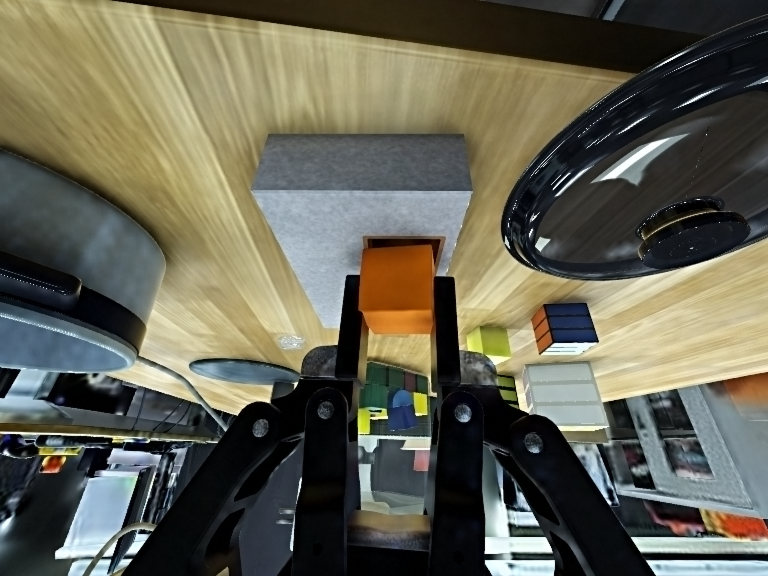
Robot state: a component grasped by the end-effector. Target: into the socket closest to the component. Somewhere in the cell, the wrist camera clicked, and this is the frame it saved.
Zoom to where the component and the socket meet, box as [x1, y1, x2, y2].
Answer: [320, 200, 460, 340]
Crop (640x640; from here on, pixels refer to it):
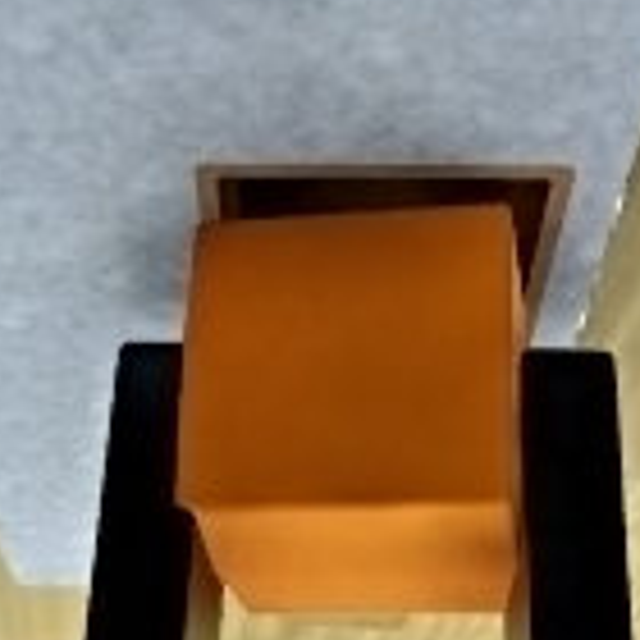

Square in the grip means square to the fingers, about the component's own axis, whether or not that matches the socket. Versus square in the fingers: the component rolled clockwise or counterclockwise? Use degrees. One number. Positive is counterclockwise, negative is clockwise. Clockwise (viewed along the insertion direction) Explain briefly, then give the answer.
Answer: Across its leading end, its midline runs from [233, 298] to [521, 283]
Square in the fingers, that would run from [229, 286] to [521, 295]
So it's rolled about 9° counterclockwise
So: 9

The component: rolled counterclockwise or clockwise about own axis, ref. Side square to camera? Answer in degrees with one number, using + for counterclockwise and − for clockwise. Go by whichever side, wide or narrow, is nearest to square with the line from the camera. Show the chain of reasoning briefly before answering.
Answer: Across its leading end, its midline runs from [233, 298] to [521, 283]
Square to the camera, that would run from [229, 285] to [520, 297]
So it's rolled about 10° counterclockwise
So: 10

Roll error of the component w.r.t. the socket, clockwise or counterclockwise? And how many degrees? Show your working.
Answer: Across its leading end, its midline runs from [233, 298] to [521, 283]
Matched to the socket, that would run from [229, 284] to [520, 297]
So it's rolled about 11° counterclockwise
So: 11° counterclockwise

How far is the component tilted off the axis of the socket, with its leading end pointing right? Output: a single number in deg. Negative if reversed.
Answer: 2

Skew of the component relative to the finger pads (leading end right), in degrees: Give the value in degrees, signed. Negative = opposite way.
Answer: 1

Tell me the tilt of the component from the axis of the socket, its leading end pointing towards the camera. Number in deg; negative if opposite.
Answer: 3

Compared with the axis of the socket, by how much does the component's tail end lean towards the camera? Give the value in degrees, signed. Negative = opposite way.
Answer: -3

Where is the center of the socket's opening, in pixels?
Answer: [377, 272]

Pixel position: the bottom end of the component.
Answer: [374, 291]

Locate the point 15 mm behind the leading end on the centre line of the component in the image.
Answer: [367, 445]

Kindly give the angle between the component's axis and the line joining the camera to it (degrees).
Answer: 60

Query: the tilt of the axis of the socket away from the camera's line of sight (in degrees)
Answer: 56

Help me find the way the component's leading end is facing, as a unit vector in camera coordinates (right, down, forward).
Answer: [0.06, -0.90, 0.43]

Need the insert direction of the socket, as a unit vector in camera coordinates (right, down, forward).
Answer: [0.02, -0.88, 0.47]

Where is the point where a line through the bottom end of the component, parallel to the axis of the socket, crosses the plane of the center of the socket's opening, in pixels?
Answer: [374, 272]

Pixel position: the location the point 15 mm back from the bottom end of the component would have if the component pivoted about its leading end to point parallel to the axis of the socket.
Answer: [374, 442]

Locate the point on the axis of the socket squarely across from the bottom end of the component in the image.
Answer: [377, 291]

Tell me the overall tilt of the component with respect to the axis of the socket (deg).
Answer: 4
